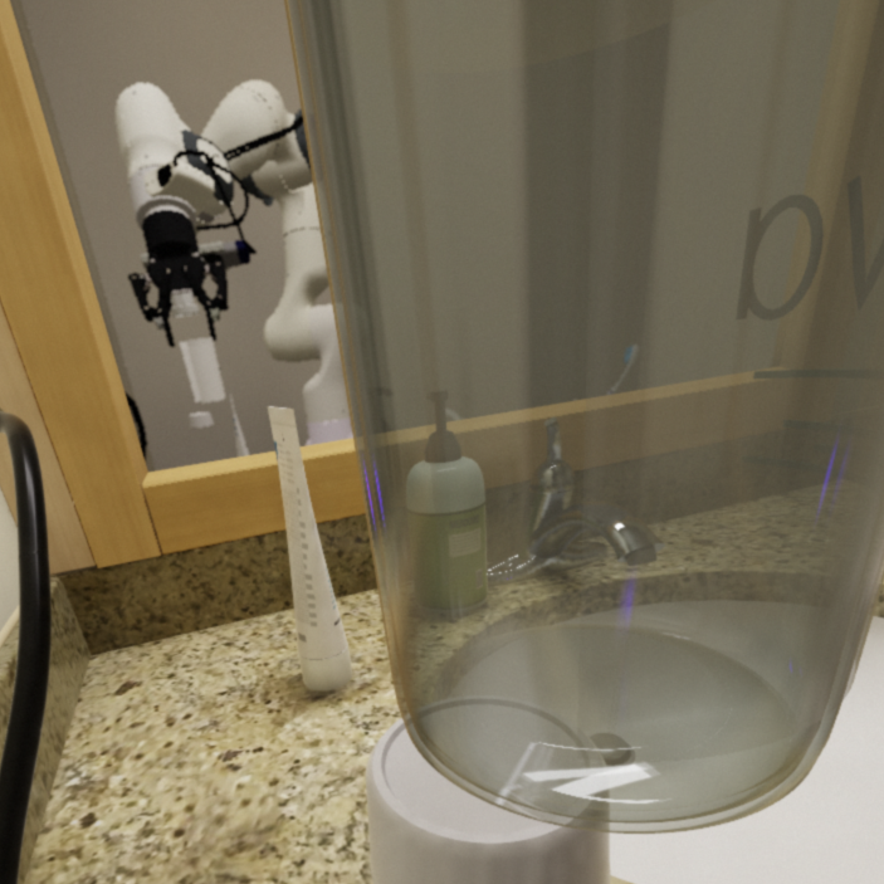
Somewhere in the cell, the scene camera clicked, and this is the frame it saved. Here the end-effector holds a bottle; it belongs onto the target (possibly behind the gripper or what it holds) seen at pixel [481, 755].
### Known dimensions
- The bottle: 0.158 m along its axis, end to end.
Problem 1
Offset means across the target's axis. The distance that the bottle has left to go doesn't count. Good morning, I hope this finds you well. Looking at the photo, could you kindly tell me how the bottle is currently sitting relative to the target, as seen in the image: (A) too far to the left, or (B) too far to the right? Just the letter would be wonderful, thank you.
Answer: B
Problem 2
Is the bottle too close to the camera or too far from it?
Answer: Too far
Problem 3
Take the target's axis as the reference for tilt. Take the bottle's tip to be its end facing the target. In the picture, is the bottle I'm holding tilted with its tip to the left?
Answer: No
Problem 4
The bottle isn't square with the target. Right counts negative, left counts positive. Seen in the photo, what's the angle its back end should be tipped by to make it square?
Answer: -2°
